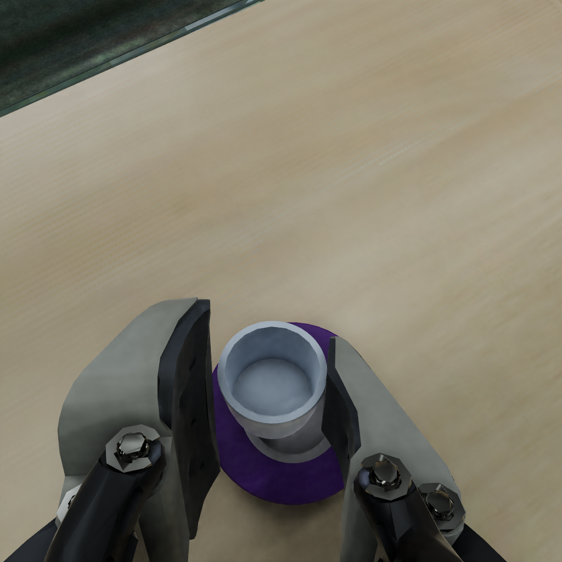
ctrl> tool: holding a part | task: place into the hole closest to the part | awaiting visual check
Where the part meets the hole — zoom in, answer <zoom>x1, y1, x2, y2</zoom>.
<zoom>160, 250, 380, 470</zoom>
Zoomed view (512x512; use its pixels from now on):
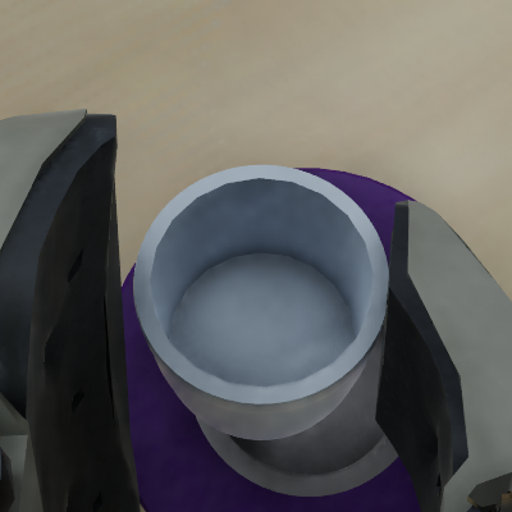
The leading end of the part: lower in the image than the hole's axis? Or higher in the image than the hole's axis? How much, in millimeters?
1.6 mm higher
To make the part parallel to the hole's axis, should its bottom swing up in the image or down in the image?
up
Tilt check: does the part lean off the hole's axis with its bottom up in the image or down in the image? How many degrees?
13° down
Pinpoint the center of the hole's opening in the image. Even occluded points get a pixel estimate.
(308, 367)
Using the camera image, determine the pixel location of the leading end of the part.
(262, 346)
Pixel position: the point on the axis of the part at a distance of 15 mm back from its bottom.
(262, 302)
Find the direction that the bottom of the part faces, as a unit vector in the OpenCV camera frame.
[-0.01, 0.55, 0.83]
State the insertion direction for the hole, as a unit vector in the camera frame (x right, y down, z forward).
[-0.01, 0.34, 0.94]
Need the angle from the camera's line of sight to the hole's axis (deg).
6
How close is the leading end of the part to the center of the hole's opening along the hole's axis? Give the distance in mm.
Unclear from nearly end-on: about 7 to 24 mm. A side view would help.
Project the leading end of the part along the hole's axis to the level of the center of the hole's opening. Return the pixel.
(262, 355)
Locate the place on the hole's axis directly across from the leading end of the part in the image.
(311, 358)
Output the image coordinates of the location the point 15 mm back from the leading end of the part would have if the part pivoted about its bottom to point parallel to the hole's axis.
(262, 331)
